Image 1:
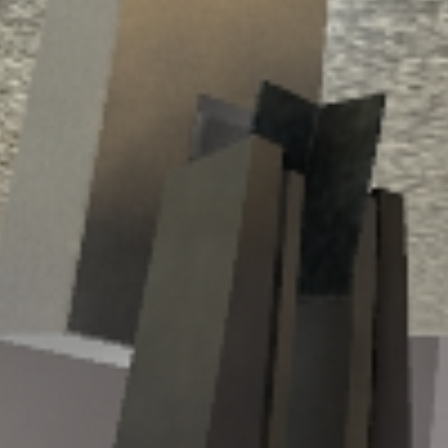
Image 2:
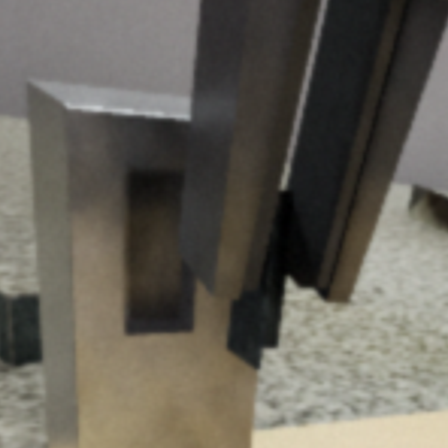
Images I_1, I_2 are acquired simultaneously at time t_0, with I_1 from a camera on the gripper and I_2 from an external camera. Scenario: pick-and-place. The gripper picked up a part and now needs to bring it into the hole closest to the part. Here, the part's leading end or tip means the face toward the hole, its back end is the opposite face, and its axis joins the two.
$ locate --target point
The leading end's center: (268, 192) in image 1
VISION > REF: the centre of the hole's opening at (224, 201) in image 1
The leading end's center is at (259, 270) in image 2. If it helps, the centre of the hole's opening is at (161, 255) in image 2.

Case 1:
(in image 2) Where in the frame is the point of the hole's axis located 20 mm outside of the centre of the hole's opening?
(207, 295)
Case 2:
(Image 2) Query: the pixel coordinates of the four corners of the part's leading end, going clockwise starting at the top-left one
(240, 183), (295, 191), (275, 347), (223, 346)
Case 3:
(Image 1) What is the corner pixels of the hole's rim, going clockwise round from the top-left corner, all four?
(199, 92), (272, 117), (250, 310), (171, 292)
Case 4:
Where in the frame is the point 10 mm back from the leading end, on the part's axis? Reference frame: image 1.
(325, 186)
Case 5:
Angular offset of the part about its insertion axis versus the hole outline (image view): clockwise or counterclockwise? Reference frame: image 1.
clockwise
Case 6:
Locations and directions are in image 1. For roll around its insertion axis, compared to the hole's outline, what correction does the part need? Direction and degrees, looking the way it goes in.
Counterclockwise 5°
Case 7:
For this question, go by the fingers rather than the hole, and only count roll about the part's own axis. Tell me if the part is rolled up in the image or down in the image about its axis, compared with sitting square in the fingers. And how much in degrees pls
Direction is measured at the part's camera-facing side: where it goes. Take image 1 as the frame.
0°
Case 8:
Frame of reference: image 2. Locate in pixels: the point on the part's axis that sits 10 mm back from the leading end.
(288, 286)
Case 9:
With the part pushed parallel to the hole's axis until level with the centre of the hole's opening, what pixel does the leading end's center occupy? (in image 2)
(208, 233)
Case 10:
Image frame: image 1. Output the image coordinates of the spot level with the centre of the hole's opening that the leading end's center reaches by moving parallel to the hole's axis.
(170, 214)
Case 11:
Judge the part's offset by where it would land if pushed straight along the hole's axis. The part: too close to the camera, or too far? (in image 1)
Too close
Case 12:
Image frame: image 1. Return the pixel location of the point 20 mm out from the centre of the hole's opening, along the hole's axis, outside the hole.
(322, 178)
